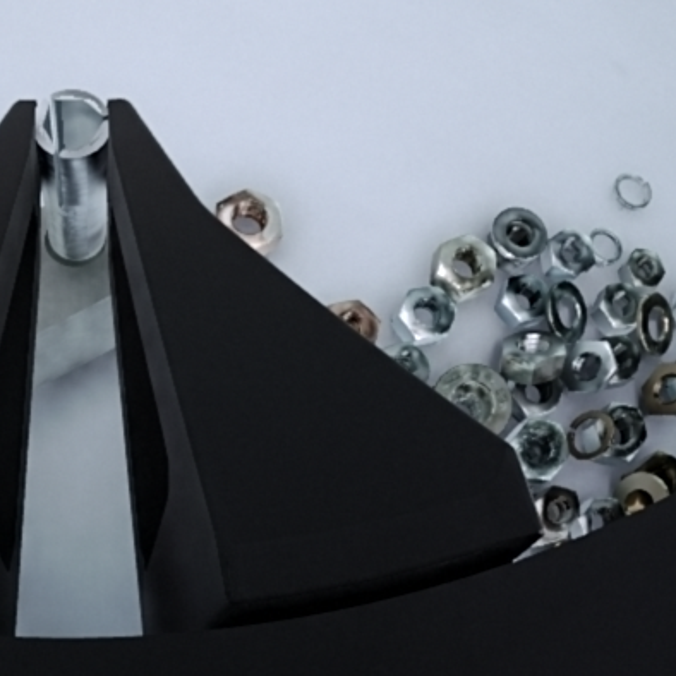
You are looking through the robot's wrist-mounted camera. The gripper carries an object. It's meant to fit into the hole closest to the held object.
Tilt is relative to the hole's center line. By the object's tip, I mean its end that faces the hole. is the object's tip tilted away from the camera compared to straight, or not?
yes

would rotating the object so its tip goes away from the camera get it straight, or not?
no

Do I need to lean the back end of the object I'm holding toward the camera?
No.

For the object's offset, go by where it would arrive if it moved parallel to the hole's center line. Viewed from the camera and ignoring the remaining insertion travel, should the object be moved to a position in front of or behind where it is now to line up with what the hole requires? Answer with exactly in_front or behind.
behind

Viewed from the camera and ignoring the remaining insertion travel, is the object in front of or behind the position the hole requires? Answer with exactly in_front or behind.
in_front

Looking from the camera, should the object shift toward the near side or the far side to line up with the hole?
Far side
